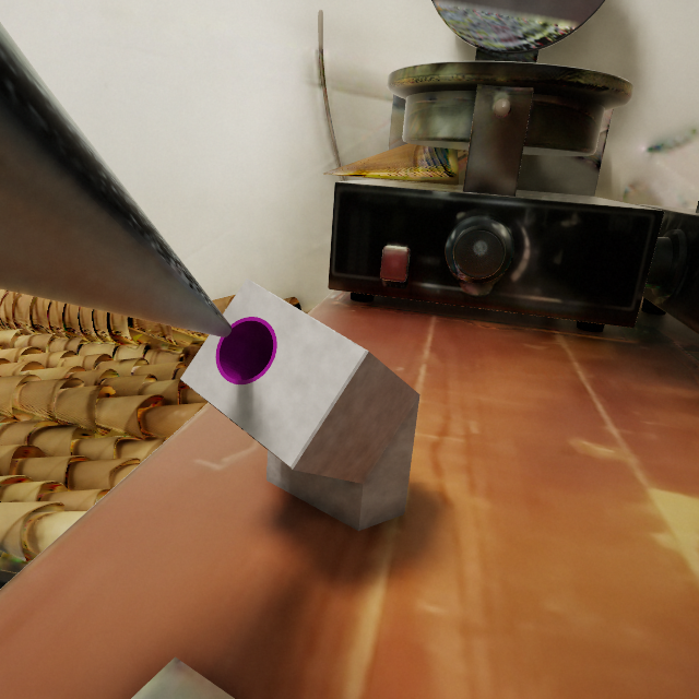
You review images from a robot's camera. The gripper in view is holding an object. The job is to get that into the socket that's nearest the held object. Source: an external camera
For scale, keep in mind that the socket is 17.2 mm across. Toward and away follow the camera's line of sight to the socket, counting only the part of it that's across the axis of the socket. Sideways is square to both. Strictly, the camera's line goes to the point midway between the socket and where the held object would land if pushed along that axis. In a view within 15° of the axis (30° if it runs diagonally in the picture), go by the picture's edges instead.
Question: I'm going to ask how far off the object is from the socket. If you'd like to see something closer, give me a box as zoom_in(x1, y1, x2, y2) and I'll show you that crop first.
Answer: zoom_in(80, 210, 320, 450)
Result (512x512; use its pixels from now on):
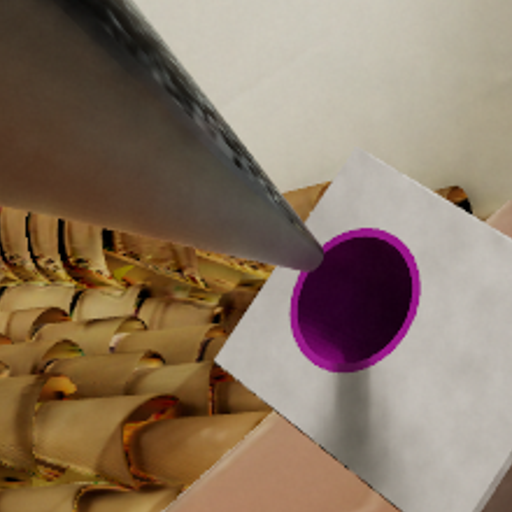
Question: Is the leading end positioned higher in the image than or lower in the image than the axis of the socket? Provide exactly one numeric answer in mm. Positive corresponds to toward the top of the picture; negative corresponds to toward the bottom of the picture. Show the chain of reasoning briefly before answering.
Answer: Leading end at (318, 262), socket at (353, 299)
Gap along the axis ≈ 8.8 mm
Pushed straight in, it lands at (356, 283)
Its miss has a component of 15.1 px toward the top of the picture
Scale that way ≈ 7.72 px/mm
Offset = 15.1 / 7.72 = 2.0 mm
Final answer: 2.0
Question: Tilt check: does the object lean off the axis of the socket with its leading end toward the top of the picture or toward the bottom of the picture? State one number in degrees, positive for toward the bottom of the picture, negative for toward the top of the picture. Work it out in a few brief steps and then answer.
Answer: Leading end at (318, 262)
30 mm back along its center line: (156, 159)
If it were straight, that would be at (149, 168)
The difference has a component of 10.3 px toward the top of the picture
At about 9.99 px/mm, that's 10.3 / 9.99 = 1.0 mm
Its back end leans asin(1.0 / 30) = 2° that way, so its leading end points toward the bottom of the picture
Final answer: 2
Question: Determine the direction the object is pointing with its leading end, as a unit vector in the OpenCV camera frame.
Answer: [0.35, 0.32, 0.88]
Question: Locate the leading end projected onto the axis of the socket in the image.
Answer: (315, 278)
